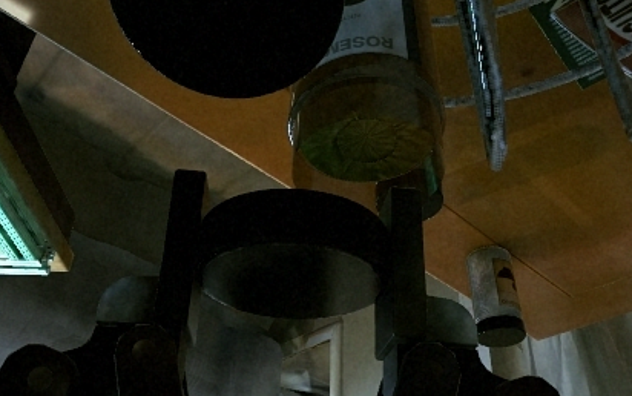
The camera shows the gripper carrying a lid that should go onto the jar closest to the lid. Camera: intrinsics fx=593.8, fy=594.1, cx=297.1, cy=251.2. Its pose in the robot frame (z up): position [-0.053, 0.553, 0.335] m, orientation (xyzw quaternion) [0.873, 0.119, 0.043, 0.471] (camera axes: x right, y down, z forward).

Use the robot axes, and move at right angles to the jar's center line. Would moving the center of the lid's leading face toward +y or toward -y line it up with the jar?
+y
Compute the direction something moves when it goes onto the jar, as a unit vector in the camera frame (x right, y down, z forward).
[0.04, -0.83, 0.55]
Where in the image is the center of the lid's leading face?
[294, 238]
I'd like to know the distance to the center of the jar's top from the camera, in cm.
16.6 cm
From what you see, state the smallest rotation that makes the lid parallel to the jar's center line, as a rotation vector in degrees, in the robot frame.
[-6, -1, 0]
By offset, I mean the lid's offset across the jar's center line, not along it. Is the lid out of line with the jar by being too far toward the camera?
Yes
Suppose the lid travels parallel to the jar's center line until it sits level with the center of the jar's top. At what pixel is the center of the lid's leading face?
[299, 134]
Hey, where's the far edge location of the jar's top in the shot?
[362, 182]
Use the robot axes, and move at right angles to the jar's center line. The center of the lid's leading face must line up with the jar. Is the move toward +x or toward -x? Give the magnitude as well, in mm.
+x, 17.7 mm
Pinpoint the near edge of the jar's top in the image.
[369, 83]
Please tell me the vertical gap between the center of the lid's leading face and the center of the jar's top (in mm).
34.6 mm
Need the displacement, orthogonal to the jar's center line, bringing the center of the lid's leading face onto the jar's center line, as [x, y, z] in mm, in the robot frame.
[17.7, 4.1, 0.0]
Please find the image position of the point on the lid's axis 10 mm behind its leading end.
[292, 276]
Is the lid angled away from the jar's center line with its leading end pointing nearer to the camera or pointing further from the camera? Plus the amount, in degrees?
nearer, 6°
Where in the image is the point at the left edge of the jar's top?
[297, 138]
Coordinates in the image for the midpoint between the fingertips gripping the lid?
[296, 192]
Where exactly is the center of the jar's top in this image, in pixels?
[365, 137]
